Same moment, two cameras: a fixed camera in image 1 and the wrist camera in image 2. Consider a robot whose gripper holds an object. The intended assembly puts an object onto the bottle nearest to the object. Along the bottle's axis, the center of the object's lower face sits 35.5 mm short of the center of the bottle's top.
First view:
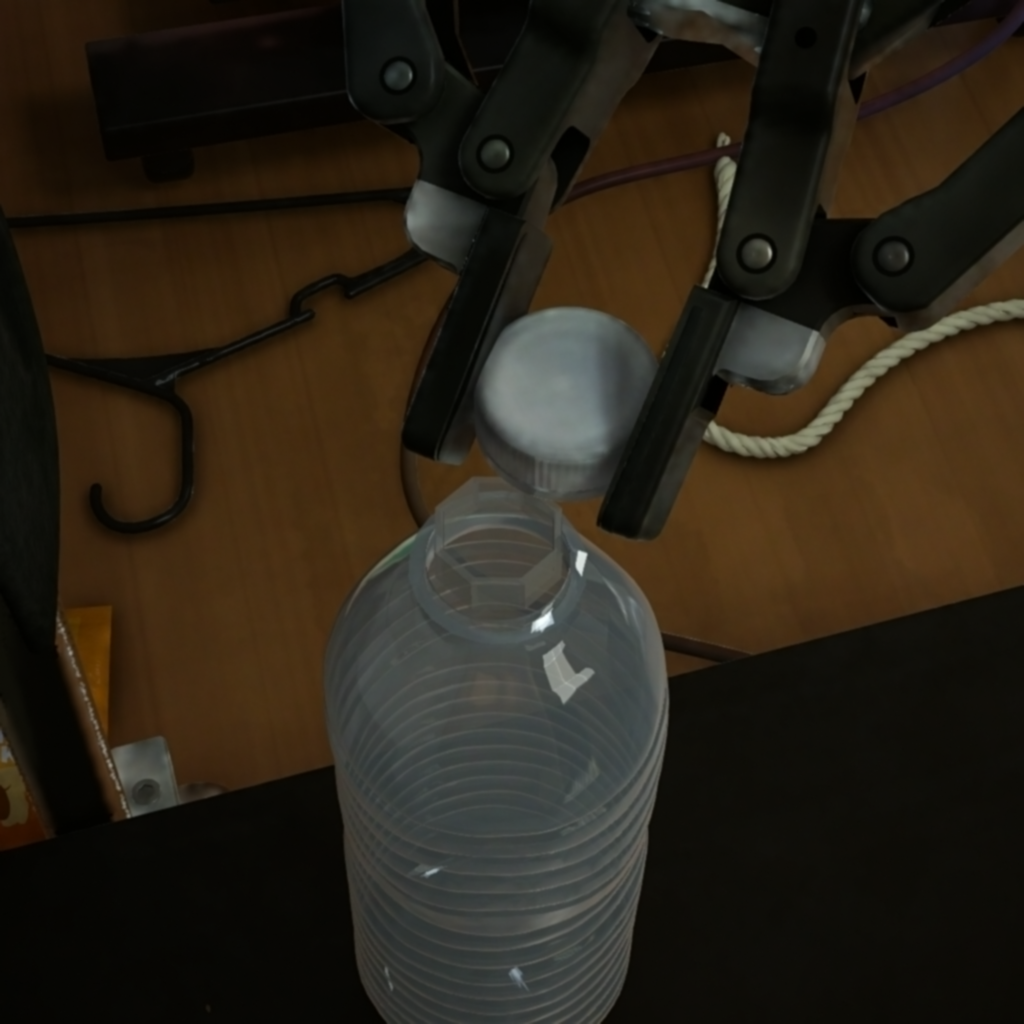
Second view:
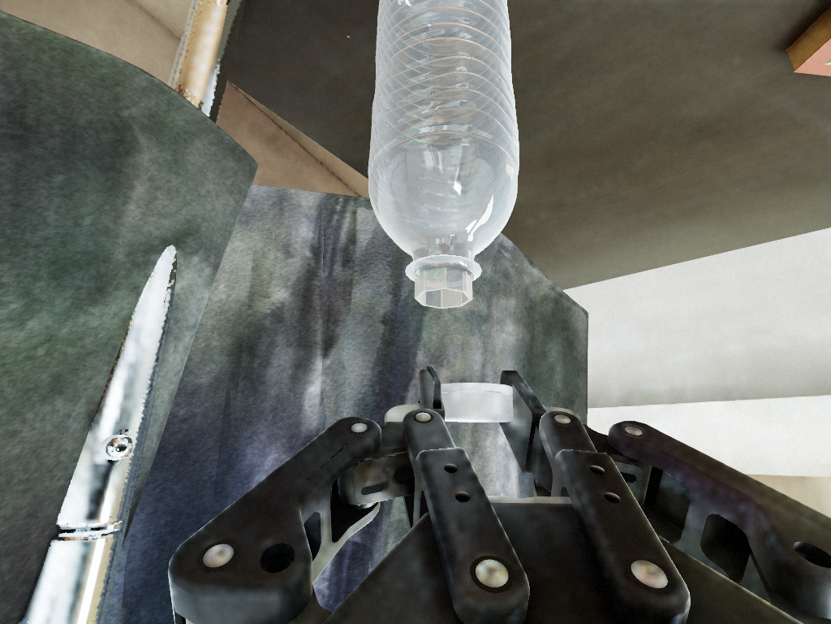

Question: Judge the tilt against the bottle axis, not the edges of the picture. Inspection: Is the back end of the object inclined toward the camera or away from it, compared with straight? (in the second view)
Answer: The back end is inclined 3° away from the camera.
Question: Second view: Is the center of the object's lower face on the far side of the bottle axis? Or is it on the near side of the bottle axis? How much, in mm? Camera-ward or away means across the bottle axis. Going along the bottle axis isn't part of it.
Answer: 0 mm
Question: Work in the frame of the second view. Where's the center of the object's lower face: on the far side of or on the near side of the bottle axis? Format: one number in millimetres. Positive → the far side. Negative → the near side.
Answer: 0
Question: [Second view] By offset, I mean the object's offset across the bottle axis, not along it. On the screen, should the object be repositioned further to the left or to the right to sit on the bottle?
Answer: It should be repositioned further to the left.
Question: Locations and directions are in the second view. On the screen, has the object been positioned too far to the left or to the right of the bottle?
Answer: It has been positioned too far to the right.
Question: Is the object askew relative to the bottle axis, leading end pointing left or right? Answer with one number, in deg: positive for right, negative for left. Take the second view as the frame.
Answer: 0
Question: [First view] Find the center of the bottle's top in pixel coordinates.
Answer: x=499, y=529
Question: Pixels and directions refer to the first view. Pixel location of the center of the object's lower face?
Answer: x=567, y=422
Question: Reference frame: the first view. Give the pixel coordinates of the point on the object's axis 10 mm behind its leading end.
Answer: x=568, y=387
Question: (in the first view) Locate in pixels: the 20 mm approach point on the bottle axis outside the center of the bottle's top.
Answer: x=499, y=463
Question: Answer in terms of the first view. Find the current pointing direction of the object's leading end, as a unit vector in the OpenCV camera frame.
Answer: [0.01, 0.50, 0.87]
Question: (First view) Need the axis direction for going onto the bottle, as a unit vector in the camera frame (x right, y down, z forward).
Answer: [-0.01, 0.54, 0.84]
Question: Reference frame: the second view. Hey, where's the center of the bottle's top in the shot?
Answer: x=443, y=299
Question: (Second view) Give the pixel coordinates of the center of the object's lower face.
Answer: x=472, y=387
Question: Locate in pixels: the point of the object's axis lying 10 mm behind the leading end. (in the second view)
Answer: x=473, y=414
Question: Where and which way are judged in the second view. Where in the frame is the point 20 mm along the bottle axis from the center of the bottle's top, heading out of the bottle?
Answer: x=443, y=347
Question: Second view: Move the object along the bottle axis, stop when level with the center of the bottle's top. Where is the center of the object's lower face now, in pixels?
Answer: x=470, y=298
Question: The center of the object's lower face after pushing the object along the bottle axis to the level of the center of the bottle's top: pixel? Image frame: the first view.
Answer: x=560, y=544
